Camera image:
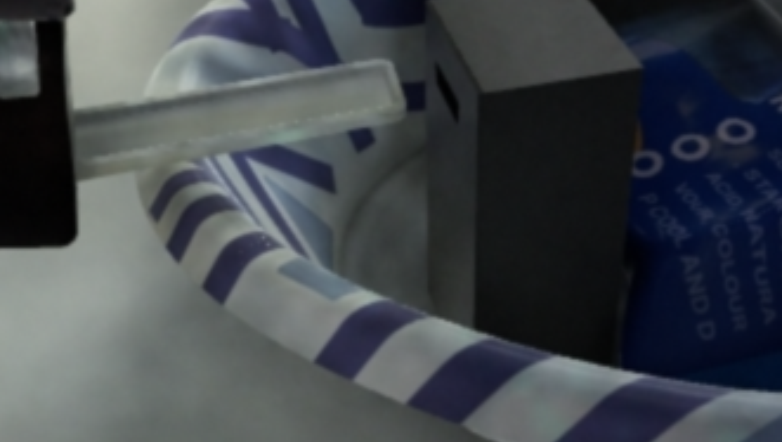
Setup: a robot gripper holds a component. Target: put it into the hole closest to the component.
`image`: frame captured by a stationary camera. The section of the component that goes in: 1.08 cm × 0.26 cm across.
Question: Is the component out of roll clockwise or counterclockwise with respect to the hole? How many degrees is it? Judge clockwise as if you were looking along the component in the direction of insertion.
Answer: 12° clockwise
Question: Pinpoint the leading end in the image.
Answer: (399,88)
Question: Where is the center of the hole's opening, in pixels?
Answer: (447,92)
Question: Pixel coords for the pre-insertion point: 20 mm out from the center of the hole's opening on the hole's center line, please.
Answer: (288,118)
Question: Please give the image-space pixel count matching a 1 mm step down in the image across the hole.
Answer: 7.9
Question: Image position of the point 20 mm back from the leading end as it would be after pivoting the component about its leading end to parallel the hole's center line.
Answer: (241,114)
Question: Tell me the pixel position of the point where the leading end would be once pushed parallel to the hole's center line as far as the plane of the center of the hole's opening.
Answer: (446,81)
